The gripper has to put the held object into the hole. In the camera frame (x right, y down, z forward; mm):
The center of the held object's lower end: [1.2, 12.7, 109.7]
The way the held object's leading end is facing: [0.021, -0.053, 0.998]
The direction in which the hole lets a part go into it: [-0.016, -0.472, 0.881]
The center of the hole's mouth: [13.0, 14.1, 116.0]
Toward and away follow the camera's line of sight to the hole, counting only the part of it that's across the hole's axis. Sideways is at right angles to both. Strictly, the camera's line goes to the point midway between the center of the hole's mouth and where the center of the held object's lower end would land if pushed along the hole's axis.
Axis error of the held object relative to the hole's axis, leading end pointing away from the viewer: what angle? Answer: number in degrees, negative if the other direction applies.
25
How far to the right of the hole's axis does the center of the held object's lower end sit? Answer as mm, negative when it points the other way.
-11
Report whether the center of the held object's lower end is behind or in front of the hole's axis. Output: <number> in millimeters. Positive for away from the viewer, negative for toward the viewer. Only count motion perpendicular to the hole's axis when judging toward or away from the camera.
-6
